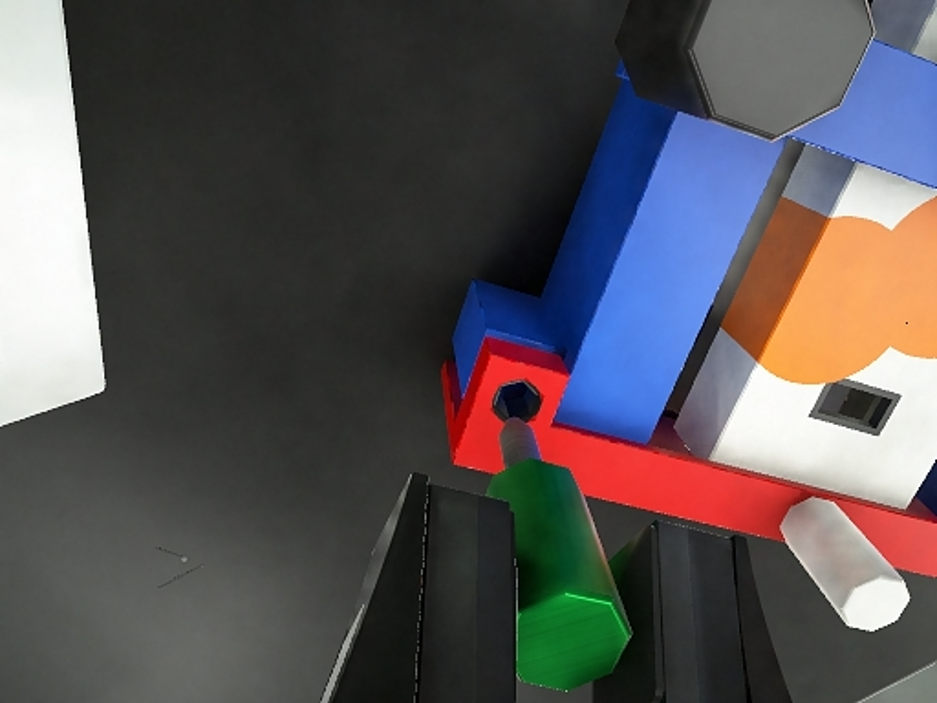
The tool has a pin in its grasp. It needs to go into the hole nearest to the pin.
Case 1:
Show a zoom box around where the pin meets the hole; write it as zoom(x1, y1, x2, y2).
zoom(360, 280, 620, 540)
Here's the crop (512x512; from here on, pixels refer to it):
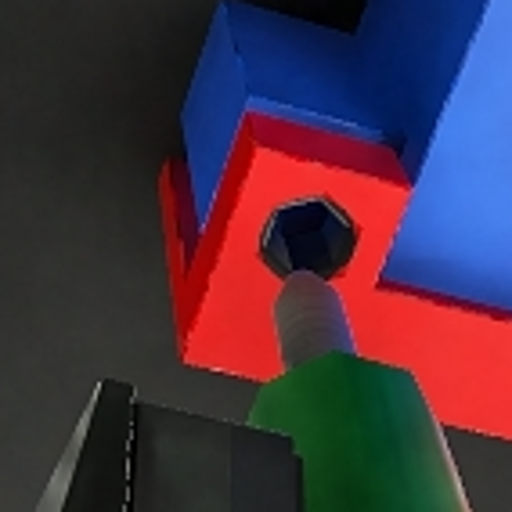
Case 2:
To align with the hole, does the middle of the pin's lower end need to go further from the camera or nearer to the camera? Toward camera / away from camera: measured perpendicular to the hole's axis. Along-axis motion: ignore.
further
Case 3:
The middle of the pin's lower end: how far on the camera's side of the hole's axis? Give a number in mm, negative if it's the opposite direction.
3.0
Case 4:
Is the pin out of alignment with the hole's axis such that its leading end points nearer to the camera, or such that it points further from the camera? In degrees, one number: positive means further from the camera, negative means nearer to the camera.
1
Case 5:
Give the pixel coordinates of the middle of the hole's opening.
[308, 241]
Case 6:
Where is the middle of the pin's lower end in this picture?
[301, 282]
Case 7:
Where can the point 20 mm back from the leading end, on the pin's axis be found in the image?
[330, 404]
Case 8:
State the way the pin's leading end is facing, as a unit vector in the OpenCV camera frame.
[-0.06, -0.38, 0.92]
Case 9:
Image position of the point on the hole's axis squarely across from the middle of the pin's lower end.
[328, 306]
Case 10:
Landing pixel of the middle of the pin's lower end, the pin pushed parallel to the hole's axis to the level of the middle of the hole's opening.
[283, 219]
